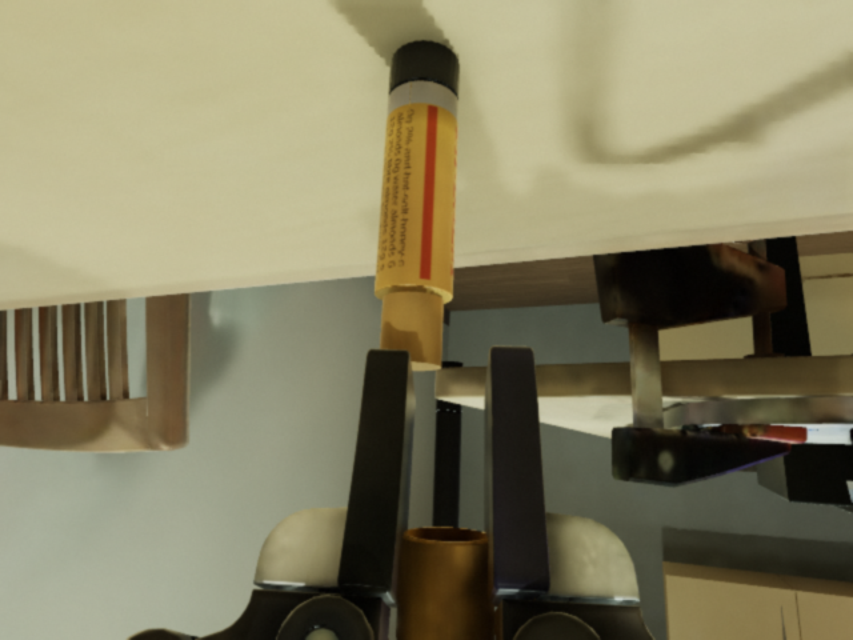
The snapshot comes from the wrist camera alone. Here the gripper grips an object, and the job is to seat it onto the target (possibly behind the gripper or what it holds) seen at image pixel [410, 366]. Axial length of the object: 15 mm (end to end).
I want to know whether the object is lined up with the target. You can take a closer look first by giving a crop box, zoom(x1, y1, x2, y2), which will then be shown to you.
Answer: zoom(250, 160, 730, 640)
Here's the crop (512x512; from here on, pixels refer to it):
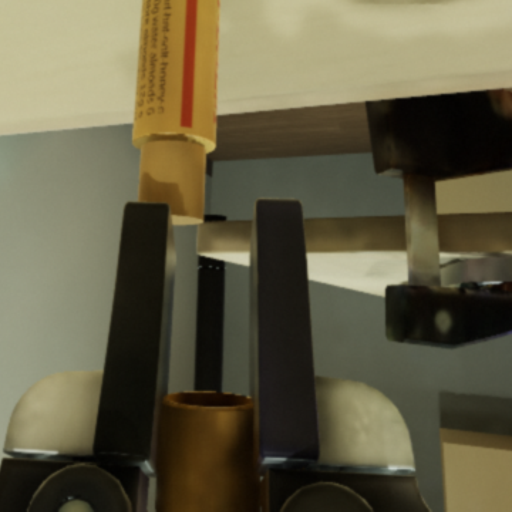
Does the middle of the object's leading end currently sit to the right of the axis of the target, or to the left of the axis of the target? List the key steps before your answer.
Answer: Leading end at [209, 398], target at [170, 220]
Gap along the axis ≈ 27.8 mm
Pushed straight on, it lands at [215, 217]
Its miss has a component of 44.6 px to the right
Scale that way ≈ 5.94 px/mm
Offset = 44.6 / 5.94 = 7.5 mm
Final answer: right
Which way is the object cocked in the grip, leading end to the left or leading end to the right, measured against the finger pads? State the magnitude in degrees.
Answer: 0°
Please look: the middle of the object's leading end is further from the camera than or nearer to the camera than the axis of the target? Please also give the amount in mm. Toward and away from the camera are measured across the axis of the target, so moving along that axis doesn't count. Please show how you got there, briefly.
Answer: Leading end at [209, 398], target at [170, 220]
Gap along the axis ≈ 27.8 mm
Pushed straight on, it lands at [215, 217]
Its miss has a component of 4.5 px nearer to the camera
Scale that way ≈ 0.87 px/mm
Offset = 4.5 / 0.87 = 5.2 mm
Final answer: 5.2 mm nearer
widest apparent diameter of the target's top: 67 px
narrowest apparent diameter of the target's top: 10 px
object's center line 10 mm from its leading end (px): [208, 471]
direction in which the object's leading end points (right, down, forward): [0.03, -0.97, 0.23]
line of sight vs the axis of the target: 82°
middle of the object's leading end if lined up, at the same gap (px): [161, 391]
